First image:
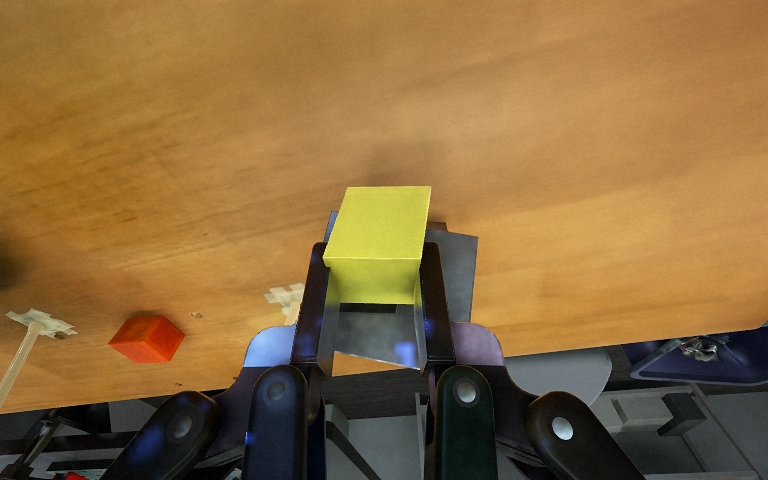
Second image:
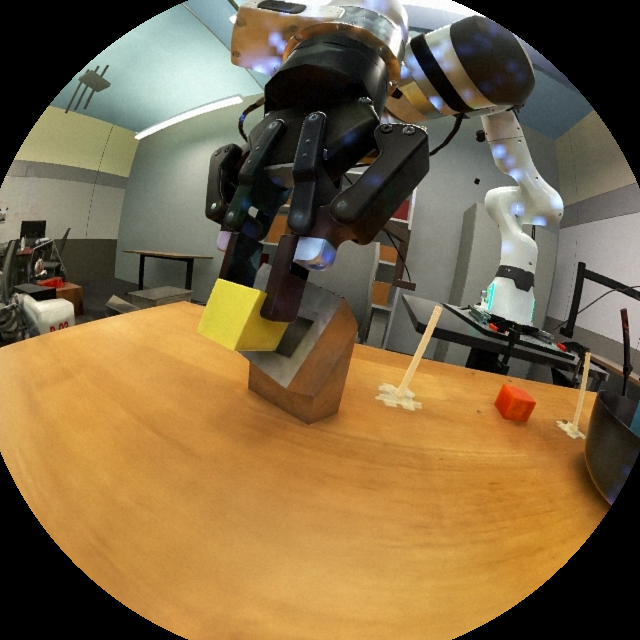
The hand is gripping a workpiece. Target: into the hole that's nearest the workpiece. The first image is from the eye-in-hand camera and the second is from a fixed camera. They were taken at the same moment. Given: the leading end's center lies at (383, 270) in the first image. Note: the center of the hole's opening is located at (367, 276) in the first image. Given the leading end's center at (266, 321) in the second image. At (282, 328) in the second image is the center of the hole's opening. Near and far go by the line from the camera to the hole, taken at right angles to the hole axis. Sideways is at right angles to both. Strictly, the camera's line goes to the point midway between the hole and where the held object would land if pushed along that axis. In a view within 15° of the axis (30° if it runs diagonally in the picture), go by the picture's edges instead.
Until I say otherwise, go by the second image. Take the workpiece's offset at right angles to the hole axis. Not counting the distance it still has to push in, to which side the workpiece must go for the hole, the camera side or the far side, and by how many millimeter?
To the camera side, 6.4 mm.
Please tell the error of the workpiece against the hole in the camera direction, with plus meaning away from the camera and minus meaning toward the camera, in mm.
+6.4 mm
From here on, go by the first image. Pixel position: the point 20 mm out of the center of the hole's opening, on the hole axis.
(364, 265)
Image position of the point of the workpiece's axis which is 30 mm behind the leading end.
(381, 226)
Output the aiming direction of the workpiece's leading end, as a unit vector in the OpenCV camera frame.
[0.03, 0.56, 0.83]
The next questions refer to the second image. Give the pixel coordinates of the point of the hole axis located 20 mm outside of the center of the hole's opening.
(265, 314)
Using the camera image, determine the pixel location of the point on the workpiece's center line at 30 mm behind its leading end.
(229, 314)
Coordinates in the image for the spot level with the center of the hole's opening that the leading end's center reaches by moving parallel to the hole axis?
(272, 326)
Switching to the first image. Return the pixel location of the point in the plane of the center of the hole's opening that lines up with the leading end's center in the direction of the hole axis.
(383, 274)
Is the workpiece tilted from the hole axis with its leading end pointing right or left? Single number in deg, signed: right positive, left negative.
1
